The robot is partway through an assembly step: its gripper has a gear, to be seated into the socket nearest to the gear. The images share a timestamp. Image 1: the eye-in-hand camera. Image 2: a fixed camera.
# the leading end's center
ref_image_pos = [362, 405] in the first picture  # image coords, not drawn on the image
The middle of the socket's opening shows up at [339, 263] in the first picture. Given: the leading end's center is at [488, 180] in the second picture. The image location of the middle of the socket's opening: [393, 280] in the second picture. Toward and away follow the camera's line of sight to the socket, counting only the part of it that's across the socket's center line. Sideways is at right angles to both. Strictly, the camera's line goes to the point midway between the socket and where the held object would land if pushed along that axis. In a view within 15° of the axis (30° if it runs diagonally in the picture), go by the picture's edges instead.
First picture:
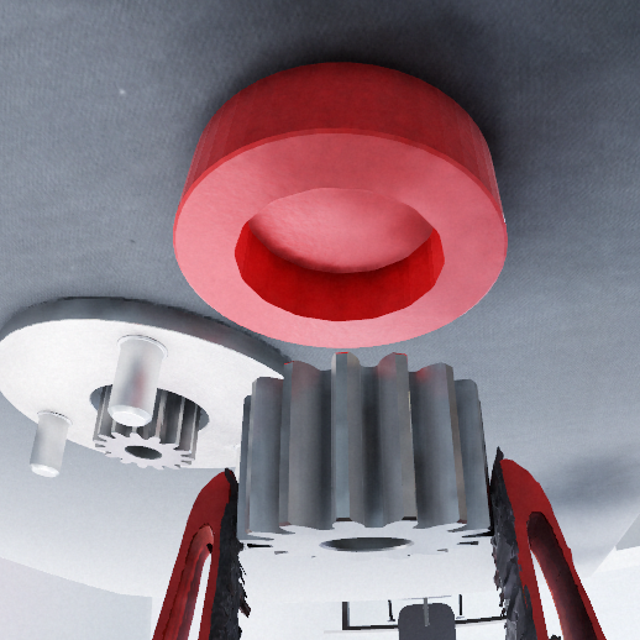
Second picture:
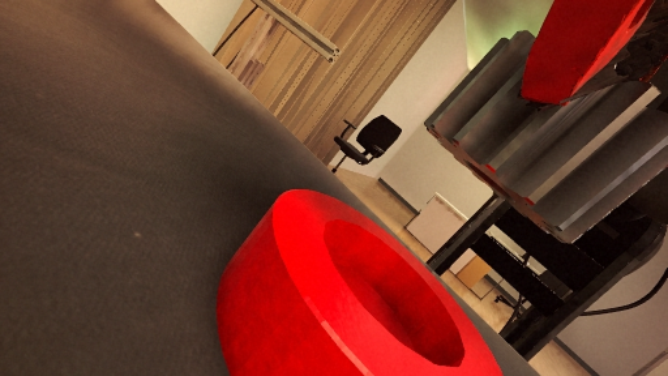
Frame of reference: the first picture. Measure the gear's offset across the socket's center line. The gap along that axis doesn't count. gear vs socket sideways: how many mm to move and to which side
4.8 mm, left
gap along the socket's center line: 0.0342 m
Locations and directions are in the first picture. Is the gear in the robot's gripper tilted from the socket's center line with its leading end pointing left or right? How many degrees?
left, 1°
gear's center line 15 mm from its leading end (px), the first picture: [364, 485]
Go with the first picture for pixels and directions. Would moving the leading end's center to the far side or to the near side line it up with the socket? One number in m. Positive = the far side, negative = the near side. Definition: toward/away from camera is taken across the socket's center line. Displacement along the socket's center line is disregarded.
0.0022
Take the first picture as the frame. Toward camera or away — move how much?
2.2 mm away from the camera.
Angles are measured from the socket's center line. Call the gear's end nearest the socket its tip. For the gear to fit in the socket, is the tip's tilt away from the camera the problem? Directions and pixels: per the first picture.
No
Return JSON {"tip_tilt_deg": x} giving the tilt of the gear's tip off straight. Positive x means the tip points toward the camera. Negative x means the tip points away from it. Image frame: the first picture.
{"tip_tilt_deg": 2}
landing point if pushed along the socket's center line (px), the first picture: [361, 257]
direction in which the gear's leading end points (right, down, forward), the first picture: [-0.06, -0.84, 0.53]
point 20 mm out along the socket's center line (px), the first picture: [337, 343]
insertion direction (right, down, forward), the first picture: [-0.05, -0.82, 0.57]
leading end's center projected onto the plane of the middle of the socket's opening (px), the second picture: [396, 274]
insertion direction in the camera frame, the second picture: [-0.62, 0.75, 0.24]
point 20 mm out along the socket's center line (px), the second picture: [447, 224]
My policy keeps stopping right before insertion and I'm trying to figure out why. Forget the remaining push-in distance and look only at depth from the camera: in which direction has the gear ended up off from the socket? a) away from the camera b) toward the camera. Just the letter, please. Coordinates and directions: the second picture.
a
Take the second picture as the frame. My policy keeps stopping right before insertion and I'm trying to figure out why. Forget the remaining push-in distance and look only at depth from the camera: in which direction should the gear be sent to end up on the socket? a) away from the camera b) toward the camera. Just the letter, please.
b
